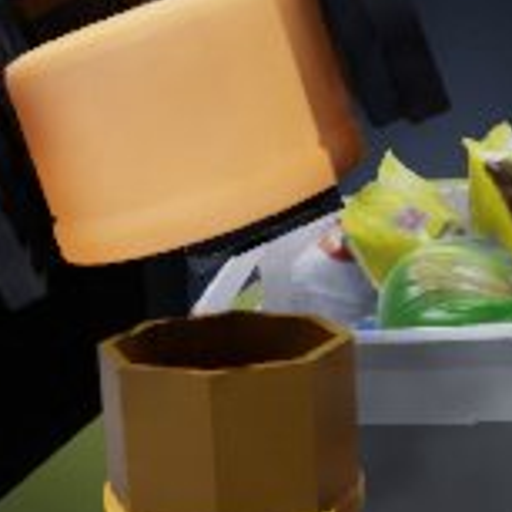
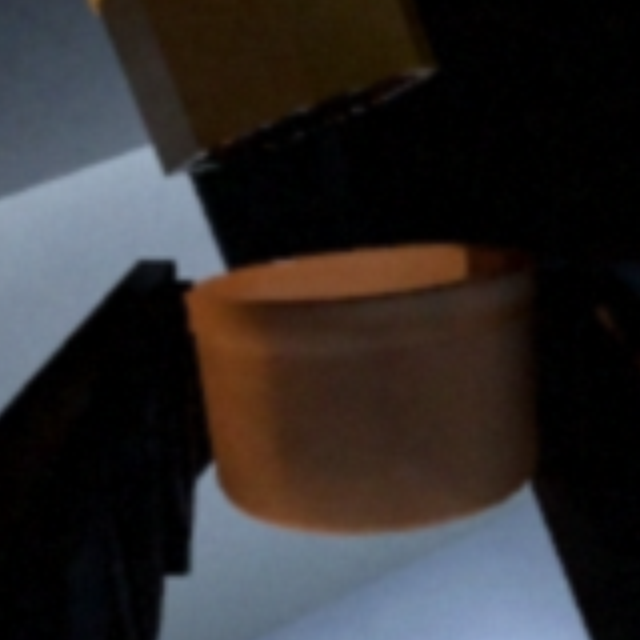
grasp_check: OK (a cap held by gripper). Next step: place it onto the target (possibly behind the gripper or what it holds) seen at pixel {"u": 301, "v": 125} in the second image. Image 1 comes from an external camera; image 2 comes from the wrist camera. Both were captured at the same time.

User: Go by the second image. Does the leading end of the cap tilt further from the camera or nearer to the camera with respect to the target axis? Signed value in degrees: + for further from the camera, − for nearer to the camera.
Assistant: -2

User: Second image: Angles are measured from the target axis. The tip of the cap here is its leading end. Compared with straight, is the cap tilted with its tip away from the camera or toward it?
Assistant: It's tilted with its tip toward the camera.

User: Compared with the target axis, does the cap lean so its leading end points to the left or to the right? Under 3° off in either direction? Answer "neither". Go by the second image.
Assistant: Right

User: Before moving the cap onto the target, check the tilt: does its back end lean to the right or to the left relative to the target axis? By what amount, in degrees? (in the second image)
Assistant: 14° left

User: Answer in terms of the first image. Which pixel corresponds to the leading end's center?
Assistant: (212, 201)

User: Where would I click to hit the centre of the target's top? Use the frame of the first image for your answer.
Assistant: (222, 338)

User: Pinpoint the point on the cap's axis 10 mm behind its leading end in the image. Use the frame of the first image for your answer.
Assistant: (179, 103)

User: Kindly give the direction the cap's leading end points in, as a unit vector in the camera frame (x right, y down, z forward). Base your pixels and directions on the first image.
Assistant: [0.34, 0.90, 0.27]

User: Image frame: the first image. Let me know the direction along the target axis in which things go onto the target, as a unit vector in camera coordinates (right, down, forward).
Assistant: [0.09, 0.96, 0.27]

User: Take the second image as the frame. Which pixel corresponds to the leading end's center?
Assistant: (355, 271)

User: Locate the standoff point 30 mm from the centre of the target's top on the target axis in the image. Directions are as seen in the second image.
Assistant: (415, 433)

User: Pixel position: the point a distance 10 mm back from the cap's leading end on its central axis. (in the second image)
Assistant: (365, 377)

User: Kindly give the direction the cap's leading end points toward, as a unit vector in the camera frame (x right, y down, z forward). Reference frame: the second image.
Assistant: [-0.11, -0.98, -0.19]

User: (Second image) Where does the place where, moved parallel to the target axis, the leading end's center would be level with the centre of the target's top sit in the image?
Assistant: (301, 125)

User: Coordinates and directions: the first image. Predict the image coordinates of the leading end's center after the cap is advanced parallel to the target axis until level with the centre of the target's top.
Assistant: (222, 339)
